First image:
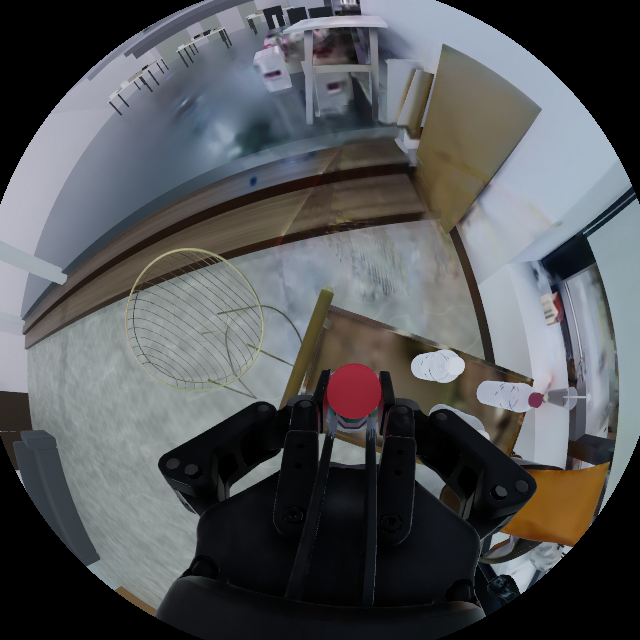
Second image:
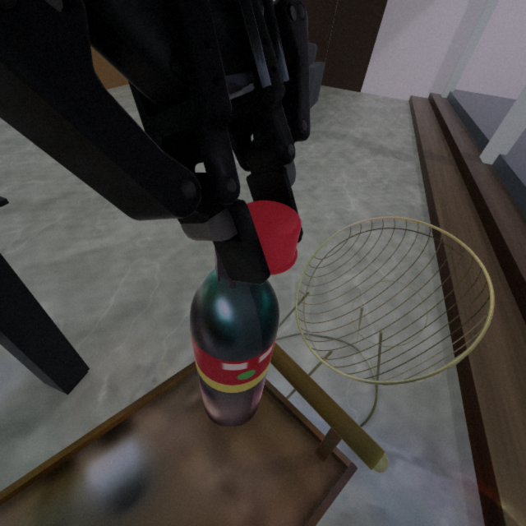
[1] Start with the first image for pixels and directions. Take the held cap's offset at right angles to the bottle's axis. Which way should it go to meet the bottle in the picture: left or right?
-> Left
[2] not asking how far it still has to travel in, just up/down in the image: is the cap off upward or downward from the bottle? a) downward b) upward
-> b
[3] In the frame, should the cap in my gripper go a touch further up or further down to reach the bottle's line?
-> down
